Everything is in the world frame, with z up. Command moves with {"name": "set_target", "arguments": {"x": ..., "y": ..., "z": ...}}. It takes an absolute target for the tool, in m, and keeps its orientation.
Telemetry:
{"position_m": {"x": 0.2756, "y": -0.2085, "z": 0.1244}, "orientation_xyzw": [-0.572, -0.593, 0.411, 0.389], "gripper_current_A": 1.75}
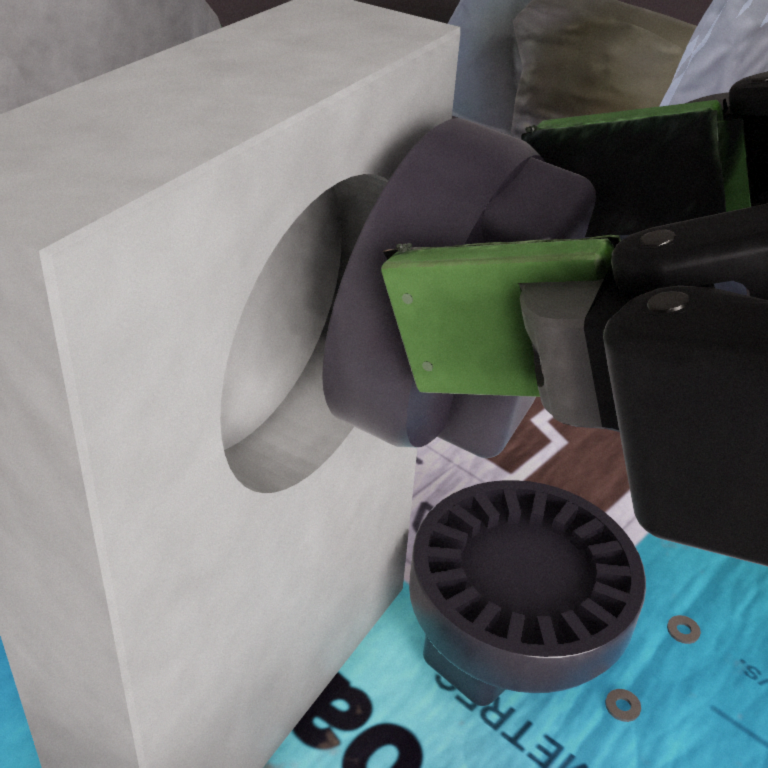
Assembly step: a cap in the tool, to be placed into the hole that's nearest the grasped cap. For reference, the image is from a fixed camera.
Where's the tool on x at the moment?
0.2756 m
